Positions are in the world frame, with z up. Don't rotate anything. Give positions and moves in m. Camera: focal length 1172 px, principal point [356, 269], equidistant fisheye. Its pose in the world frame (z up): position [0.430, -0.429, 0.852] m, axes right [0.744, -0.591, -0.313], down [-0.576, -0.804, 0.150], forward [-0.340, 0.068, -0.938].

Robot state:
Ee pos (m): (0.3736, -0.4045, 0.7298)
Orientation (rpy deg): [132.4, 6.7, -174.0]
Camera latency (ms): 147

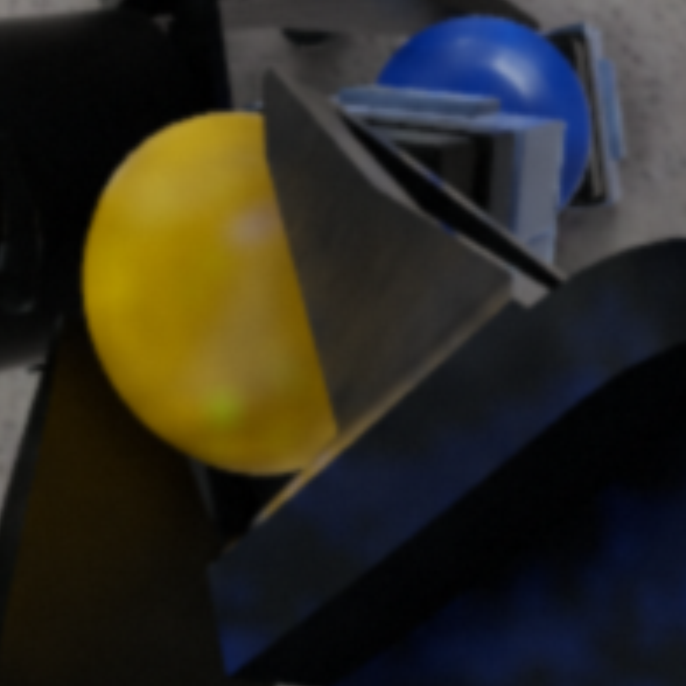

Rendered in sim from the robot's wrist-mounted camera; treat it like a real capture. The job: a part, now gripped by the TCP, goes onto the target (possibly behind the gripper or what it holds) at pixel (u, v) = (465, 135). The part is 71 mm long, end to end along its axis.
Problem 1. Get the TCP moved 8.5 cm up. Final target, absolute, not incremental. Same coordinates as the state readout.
(0.3736, -0.4045, 0.8148)
